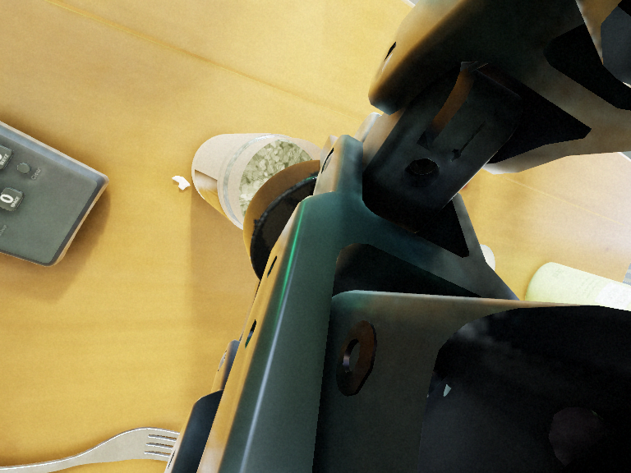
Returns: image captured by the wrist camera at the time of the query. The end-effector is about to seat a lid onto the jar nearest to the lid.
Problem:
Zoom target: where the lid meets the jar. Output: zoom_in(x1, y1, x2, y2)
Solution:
zoom_in(170, 100, 440, 370)
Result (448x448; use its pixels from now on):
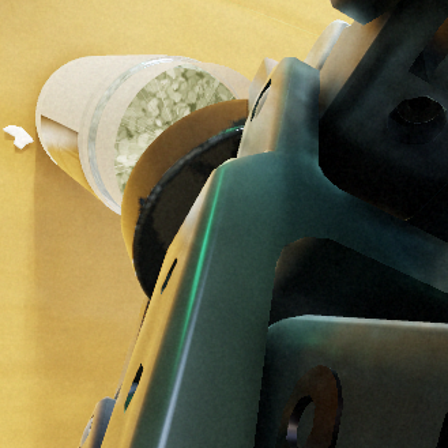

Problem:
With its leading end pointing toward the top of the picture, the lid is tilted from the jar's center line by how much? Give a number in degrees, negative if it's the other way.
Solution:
18

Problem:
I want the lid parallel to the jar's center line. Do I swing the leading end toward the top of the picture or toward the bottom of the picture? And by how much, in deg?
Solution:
18 deg down

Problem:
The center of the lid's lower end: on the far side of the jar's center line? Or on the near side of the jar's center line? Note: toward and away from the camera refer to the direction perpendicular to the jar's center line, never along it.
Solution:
Far side

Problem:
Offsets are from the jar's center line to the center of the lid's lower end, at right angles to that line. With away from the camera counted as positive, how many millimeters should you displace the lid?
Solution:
-3.7 mm

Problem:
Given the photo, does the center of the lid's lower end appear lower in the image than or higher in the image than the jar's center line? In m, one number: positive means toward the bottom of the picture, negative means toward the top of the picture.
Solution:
0.0072

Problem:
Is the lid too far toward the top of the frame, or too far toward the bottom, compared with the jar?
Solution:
Too far toward the bottom
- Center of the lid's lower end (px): [233, 206]
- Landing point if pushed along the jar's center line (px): [183, 182]
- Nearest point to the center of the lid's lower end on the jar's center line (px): [232, 166]
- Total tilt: 18 deg
